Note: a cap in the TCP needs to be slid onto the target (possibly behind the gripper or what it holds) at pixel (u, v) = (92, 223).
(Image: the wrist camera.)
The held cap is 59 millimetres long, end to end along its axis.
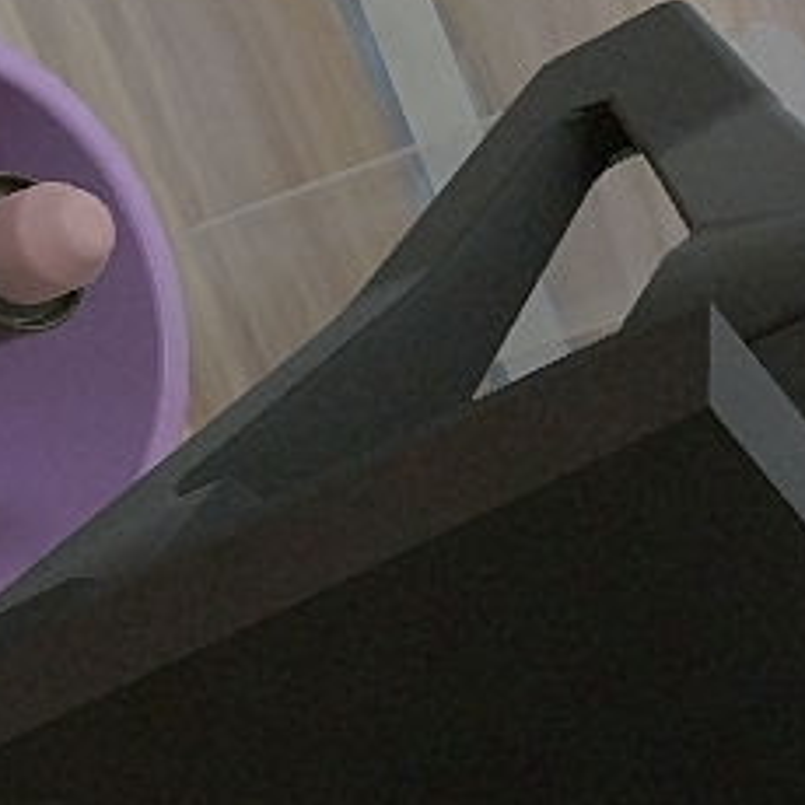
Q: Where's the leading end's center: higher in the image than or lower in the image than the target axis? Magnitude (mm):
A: Lower, 13.0 mm
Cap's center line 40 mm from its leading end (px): (607, 204)
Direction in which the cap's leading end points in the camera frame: [-0.84, 0.30, 0.45]
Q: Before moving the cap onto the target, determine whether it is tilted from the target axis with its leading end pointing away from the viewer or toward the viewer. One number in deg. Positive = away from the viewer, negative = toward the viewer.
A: -2
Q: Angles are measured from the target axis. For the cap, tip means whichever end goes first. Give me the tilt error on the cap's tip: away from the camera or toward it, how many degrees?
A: Toward the camera, 2°
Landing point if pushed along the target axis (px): (148, 355)
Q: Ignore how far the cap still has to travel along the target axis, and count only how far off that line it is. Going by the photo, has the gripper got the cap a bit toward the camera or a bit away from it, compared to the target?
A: A bit away from the camera, 1.3 mm.
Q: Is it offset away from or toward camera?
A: Away
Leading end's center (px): (246, 324)
